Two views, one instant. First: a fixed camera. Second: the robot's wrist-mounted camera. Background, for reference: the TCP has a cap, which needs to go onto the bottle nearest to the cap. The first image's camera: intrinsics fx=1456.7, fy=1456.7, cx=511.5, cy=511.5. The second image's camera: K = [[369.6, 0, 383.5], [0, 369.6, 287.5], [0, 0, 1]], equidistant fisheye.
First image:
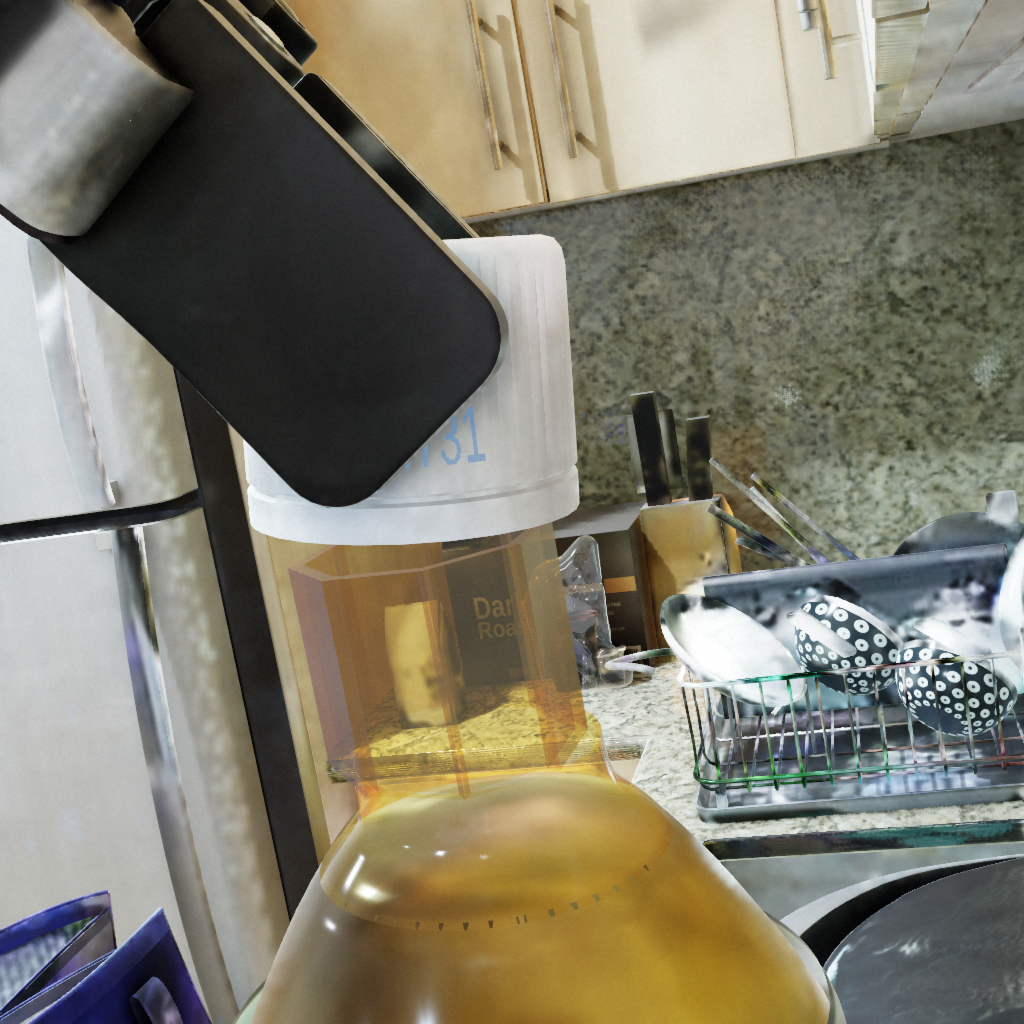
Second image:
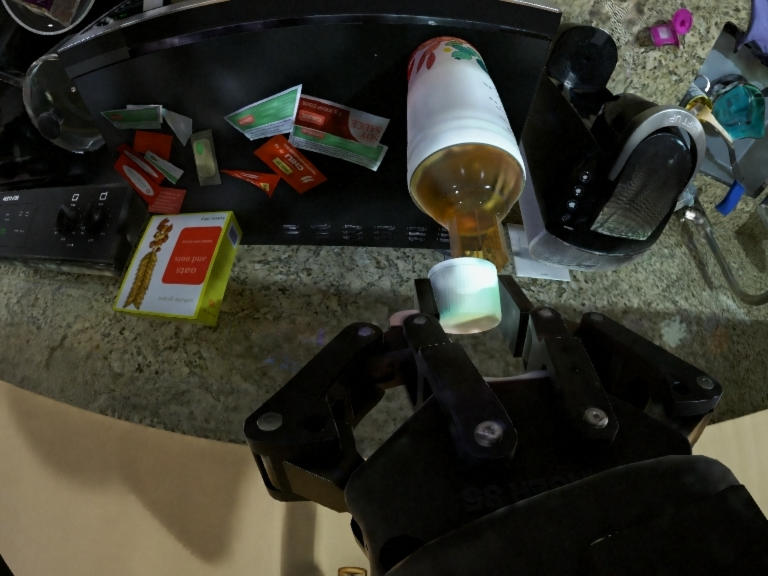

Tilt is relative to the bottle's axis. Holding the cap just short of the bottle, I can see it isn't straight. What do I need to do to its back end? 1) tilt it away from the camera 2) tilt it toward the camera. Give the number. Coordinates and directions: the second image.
2

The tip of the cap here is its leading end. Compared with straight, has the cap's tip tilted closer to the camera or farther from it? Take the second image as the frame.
Closer to the camera.

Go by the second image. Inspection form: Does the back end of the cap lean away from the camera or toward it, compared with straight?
The back end leans 6.2° away from the camera.

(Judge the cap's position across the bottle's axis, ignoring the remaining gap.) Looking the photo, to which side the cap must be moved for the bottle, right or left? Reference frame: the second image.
Right

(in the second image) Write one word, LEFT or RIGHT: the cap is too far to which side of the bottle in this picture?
LEFT

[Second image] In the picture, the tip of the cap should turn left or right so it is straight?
left

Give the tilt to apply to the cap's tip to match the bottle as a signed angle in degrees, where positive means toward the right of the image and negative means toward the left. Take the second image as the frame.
-1.8°
